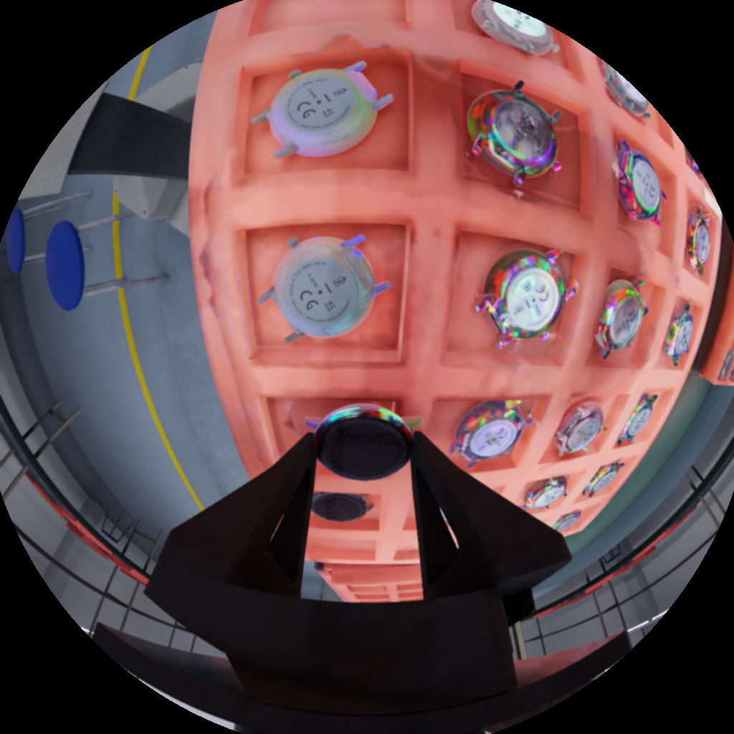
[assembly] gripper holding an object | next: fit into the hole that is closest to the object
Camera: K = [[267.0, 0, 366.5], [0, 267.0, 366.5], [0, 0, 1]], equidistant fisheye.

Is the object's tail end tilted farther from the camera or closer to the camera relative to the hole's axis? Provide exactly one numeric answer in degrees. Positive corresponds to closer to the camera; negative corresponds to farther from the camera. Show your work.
If it were straight, the object would be seen about 43° from end-on
It's seen about 42° from end-on
Its tail end leans 43 - 42 = 1° closer to the camera, so its leading end points farther from the camera
Answer: 1
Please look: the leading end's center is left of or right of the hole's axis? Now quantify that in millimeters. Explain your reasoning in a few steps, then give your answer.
Leading end at (363, 435), hole at (325, 442)
Gap along the axis ≈ 10.9 mm
Pushed straight in, it lands at (364, 419)
Its miss has a component of 35.3 px right
Scale that way ≈ 2.0 px/mm
Offset = 35.3 / 2.0 = 17.6 mm
Answer: 17.6 mm right
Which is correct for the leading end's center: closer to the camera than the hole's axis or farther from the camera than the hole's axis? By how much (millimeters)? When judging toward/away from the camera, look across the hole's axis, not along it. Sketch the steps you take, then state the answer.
Leading end at (363, 435), hole at (325, 442)
Gap along the axis ≈ 10.9 mm
Pushed straight in, it lands at (364, 419)
Its miss has a component of 27.2 px closer to the camera
Scale that way ≈ 1.45 px/mm
Offset = 27.2 / 1.45 = 18.8 mm
Answer: 18.8 mm closer
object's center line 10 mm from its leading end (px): (363, 450)
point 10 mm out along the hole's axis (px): (323, 456)
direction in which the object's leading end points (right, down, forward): [0.02, -0.46, 0.89]
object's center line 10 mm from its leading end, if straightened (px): (363, 451)
